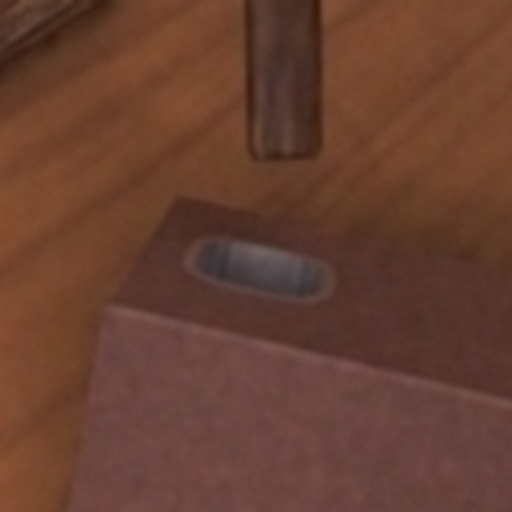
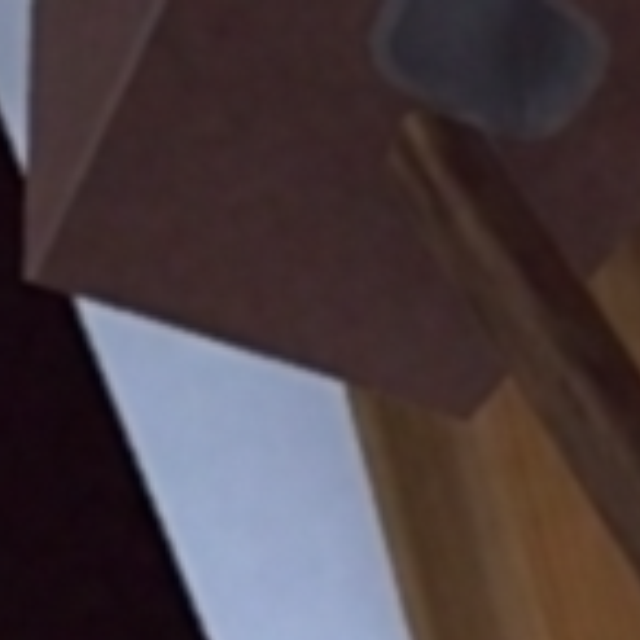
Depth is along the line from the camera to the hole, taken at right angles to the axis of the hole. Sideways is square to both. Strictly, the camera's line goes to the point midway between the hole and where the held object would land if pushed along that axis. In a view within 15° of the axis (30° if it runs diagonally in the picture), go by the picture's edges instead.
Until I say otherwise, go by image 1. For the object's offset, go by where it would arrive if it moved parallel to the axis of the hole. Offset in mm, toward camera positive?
4.5 mm
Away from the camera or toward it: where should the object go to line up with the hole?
Away from it
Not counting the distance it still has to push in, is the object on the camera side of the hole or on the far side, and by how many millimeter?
On the camera side, 4.5 mm.
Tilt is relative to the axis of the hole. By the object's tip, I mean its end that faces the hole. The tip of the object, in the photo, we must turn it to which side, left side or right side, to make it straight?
left
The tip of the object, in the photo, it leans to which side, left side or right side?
right
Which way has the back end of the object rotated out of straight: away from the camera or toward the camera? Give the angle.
Away from the camera, 16°
